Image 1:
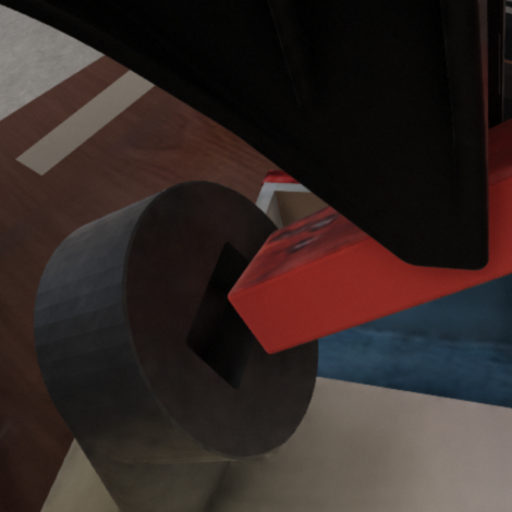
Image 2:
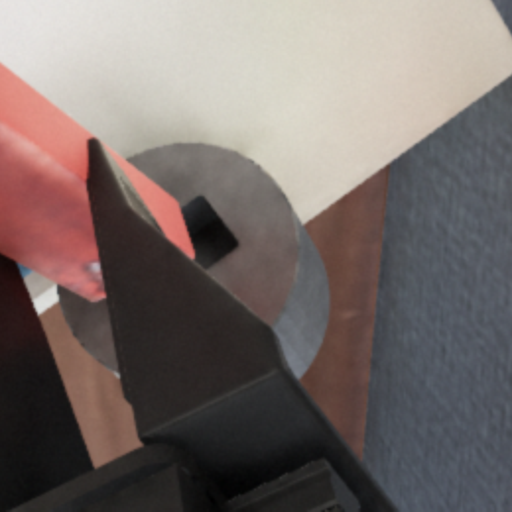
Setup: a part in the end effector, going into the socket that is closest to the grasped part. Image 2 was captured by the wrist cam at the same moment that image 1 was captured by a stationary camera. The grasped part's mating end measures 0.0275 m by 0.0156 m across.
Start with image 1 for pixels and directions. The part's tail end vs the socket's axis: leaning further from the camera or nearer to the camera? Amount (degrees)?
Further, 3.4 deg

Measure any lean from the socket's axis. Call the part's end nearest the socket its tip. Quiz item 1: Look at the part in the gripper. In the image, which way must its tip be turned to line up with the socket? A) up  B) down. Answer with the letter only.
A

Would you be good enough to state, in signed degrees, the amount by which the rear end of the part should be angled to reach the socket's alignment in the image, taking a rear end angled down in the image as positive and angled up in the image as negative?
+6.5°

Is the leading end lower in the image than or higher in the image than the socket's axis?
Higher

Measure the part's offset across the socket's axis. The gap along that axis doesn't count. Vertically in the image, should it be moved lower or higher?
Lower

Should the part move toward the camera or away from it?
toward

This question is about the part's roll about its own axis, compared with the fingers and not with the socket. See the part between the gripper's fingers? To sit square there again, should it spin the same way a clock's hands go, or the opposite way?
It should spin the opposite way to a clock's hands, by 5.0°.

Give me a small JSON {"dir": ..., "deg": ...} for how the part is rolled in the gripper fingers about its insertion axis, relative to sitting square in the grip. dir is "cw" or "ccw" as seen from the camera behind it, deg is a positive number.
{"dir": "cw", "deg": 5.0}

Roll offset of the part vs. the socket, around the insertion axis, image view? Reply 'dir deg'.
cw 16.6

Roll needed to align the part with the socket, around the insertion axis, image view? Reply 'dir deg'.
ccw 16.6
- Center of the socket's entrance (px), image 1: (231, 312)
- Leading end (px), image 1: (268, 291)
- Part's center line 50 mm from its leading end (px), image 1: (497, 197)
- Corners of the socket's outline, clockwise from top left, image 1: (226, 238), (272, 285), (237, 391), (184, 343)
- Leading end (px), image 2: (135, 252)
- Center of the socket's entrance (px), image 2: (171, 254)
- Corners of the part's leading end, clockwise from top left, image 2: (77, 244), (178, 199), (198, 259), (92, 305)
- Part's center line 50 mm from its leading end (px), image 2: (27, 182)
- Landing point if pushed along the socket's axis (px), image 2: (144, 262)
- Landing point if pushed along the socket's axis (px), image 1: (246, 296)
